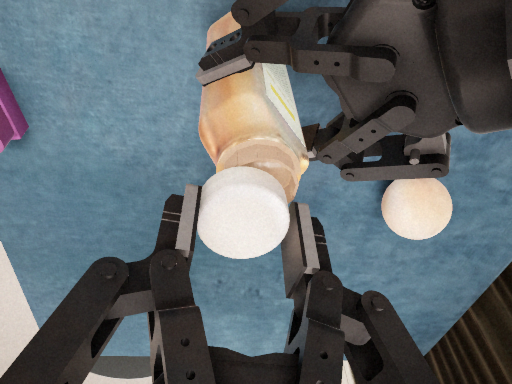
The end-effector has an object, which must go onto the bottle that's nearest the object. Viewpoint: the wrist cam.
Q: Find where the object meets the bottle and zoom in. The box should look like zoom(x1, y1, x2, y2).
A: zoom(150, 70, 350, 270)
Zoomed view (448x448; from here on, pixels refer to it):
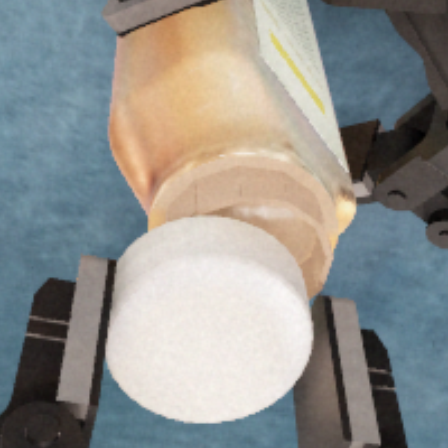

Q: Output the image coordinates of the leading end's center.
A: (206,300)

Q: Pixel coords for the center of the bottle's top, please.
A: (246,265)

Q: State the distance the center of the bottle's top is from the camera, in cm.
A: 18.2 cm

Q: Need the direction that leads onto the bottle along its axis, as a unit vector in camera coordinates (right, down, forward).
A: [-0.05, -0.68, 0.74]

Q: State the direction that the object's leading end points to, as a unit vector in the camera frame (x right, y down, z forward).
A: [-0.07, -0.56, 0.82]

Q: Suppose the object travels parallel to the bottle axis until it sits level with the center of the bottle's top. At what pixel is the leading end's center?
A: (205,284)

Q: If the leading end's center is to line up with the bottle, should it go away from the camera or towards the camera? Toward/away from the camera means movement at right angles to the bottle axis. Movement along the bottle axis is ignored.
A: Towards

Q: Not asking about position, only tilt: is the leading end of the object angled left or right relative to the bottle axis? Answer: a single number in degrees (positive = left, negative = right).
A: 1

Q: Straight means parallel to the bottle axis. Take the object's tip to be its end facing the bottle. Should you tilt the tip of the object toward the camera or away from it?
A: toward

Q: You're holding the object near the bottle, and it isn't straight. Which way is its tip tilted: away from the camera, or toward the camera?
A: away
